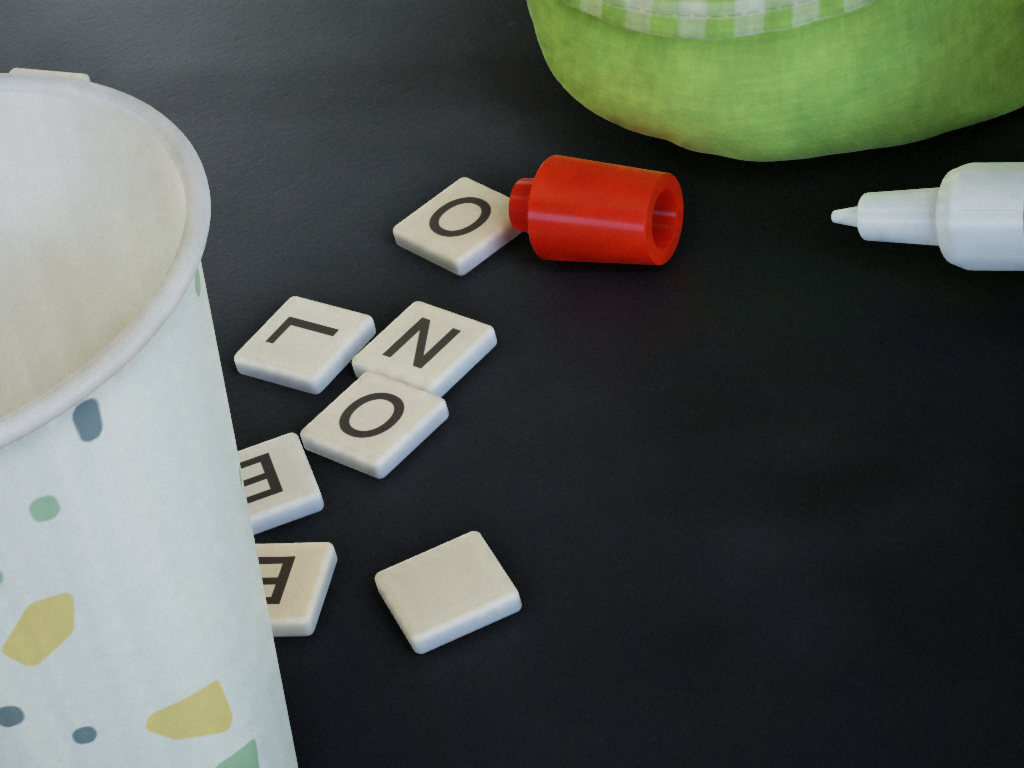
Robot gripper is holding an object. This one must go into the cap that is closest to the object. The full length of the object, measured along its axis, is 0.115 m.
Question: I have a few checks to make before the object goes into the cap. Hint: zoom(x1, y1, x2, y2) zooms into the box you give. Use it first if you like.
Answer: zoom(594, 20, 1024, 450)
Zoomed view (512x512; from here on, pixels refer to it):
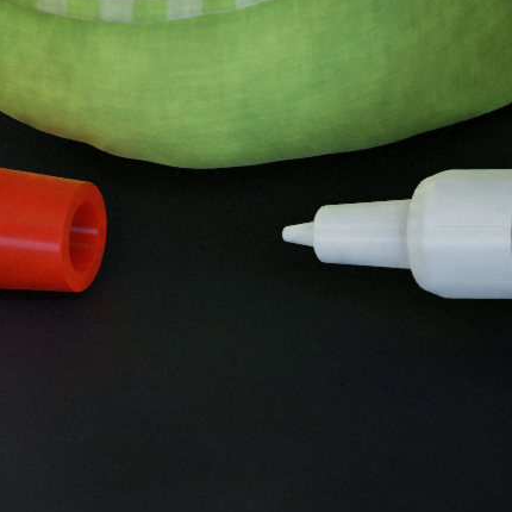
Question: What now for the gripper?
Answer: Tilt the object's tail end 5 degrees toward the bottom of the picture and 4 degrees to the far side, pivoting on its leading end. Shift the object 3.4 mm toward the bottom of the picture. Then slide it straight in.
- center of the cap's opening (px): (84, 237)
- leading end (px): (284, 234)
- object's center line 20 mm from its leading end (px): (414, 234)
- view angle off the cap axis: 66 degrees
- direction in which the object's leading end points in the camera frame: [-0.86, -0.02, 0.51]
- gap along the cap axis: 30.8 mm
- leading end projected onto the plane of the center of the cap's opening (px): (87, 214)
